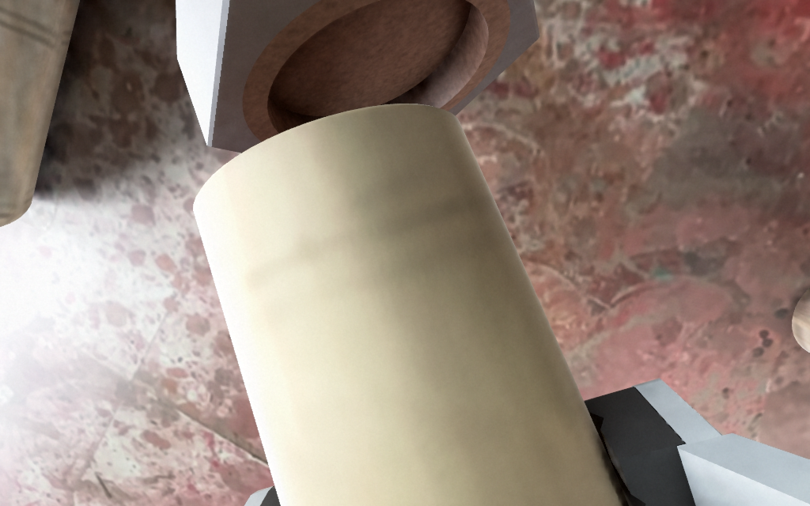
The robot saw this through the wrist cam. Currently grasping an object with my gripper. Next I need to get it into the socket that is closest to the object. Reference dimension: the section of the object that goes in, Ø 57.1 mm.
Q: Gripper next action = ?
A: Move the object 17.2 mm right and 14.4 mm away from the camera. Then slide it straight in.
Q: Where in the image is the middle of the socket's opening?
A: (381, 91)
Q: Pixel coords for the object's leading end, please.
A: (336, 177)
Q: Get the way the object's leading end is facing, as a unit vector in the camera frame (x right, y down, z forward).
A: [-0.35, -0.93, 0.05]
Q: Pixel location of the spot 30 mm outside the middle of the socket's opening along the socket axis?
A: (422, 196)
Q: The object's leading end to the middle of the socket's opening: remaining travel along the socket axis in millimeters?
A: 22.5 mm
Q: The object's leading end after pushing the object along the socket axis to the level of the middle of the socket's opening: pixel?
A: (301, 84)
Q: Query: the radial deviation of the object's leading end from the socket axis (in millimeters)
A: 22.4
